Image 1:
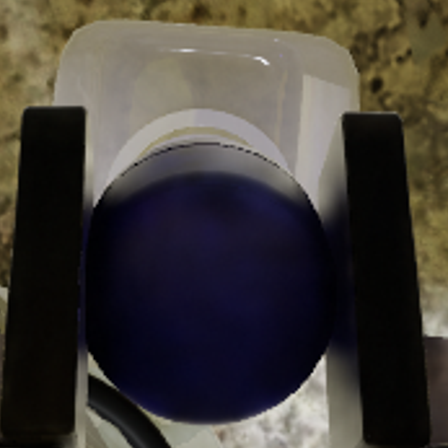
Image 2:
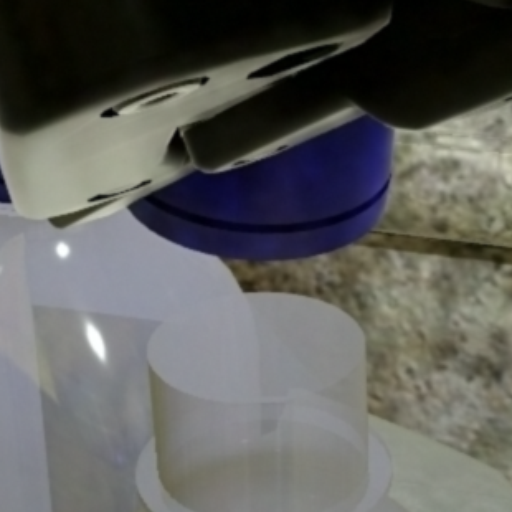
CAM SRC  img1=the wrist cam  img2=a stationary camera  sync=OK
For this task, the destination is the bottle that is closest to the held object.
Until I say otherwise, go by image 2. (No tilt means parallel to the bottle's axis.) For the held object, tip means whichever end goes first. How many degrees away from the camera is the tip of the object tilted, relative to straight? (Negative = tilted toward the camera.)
6°
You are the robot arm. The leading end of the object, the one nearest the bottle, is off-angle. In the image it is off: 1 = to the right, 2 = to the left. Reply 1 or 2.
2
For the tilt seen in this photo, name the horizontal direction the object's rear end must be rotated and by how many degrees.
Left, 6°
